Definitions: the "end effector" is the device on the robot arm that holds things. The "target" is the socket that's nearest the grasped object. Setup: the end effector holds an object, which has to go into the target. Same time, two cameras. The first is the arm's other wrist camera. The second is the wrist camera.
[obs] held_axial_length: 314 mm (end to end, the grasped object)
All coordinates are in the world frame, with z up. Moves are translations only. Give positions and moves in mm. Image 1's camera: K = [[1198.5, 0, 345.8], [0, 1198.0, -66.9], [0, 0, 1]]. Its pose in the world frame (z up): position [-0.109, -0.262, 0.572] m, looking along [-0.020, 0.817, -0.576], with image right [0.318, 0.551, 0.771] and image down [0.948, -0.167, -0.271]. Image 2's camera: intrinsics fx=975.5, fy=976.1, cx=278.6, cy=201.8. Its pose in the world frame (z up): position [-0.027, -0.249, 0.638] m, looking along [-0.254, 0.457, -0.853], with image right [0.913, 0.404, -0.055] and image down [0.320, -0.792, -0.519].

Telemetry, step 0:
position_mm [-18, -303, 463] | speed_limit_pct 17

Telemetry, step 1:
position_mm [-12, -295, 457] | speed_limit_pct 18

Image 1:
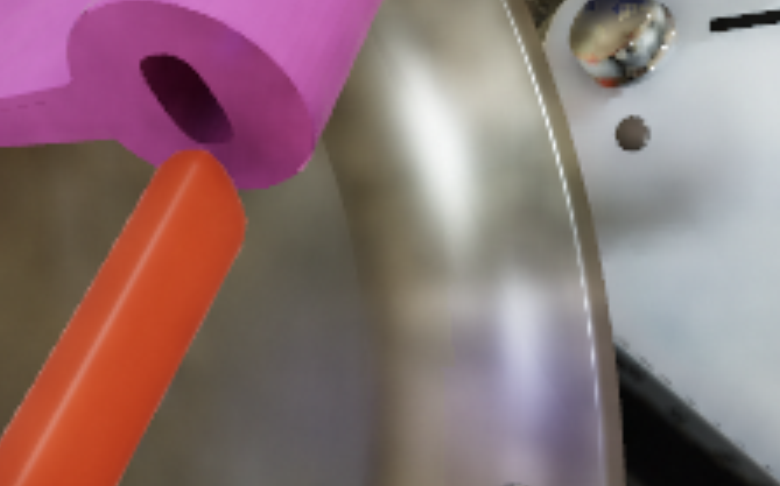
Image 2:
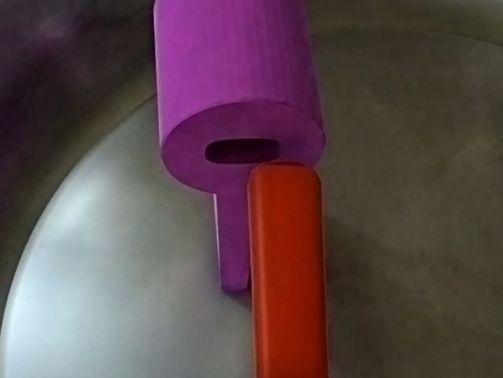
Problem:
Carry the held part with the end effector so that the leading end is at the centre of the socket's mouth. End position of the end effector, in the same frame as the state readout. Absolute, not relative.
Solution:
[-23, -293, 454]
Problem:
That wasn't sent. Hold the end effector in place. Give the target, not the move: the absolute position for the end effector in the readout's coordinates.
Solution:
[-12, -295, 457]
